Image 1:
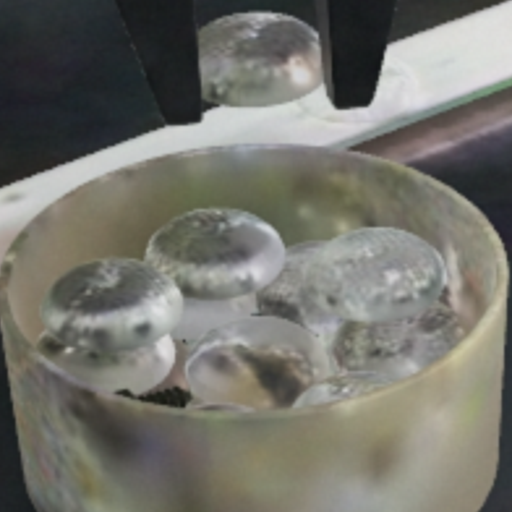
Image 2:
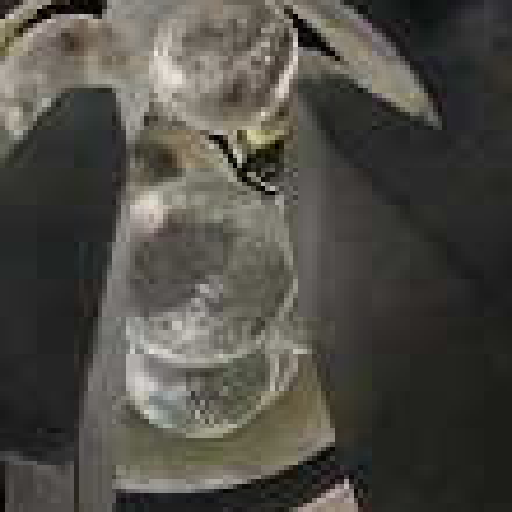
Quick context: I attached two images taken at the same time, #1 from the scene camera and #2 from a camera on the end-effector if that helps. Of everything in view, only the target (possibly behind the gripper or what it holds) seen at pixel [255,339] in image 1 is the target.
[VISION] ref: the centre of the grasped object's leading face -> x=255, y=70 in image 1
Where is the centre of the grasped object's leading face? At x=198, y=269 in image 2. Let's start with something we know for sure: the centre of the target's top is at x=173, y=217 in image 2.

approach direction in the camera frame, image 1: [0.03, 0.84, 0.55]
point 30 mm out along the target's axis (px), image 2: x=204, y=294
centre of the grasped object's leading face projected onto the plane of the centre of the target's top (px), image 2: x=162, y=183
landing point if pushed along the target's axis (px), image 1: x=268, y=357
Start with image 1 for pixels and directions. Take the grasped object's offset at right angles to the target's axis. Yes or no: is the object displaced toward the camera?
Yes
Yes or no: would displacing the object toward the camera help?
No
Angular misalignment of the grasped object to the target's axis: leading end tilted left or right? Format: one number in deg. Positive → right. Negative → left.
1
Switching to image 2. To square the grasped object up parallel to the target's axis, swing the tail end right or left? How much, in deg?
1° left
